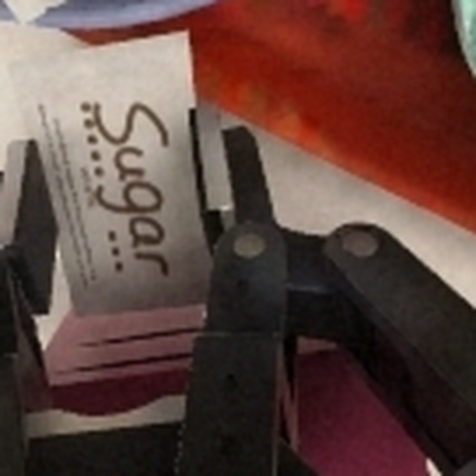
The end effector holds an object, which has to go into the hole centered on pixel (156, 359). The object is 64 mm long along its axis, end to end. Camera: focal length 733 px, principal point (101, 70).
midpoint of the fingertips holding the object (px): (121, 145)
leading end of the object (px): (144, 310)
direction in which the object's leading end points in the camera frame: [0.18, 0.98, 0.11]
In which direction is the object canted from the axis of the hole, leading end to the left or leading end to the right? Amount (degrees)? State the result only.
left, 1°
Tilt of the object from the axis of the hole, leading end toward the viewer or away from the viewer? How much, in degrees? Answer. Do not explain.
away, 7°
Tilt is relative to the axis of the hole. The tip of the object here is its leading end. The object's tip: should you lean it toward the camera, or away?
toward
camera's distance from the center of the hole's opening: 16.3 cm
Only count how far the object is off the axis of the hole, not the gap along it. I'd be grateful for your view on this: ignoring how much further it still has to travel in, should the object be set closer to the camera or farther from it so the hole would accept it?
closer
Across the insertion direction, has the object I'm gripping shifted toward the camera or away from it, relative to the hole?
It has shifted away from the camera.
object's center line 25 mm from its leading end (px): (125, 210)
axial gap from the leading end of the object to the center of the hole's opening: 3.0 mm
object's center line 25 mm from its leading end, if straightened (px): (123, 207)
